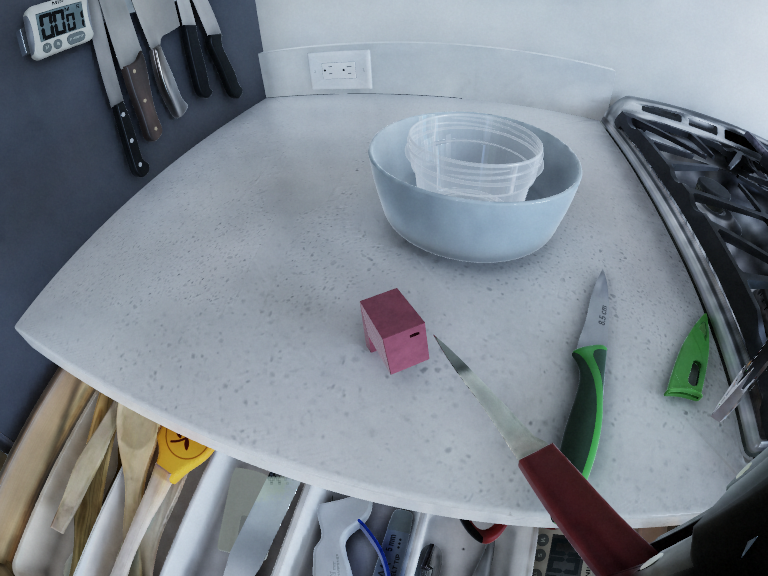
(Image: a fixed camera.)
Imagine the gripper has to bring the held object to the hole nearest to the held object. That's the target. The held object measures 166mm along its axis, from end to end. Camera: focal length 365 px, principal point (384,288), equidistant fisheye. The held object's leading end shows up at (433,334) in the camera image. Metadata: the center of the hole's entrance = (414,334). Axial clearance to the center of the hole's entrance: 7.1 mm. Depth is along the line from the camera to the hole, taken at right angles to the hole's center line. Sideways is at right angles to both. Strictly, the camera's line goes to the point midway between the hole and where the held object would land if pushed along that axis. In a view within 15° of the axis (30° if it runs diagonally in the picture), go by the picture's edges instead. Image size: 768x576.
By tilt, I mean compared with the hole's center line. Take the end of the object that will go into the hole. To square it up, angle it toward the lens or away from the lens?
Toward the lens

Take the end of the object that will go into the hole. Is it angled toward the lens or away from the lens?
Away from the lens
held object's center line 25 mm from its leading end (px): (458,364)
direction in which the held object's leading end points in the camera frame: [-0.32, -0.41, 0.85]
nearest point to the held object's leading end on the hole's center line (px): (420,343)
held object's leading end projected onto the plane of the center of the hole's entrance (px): (426,326)
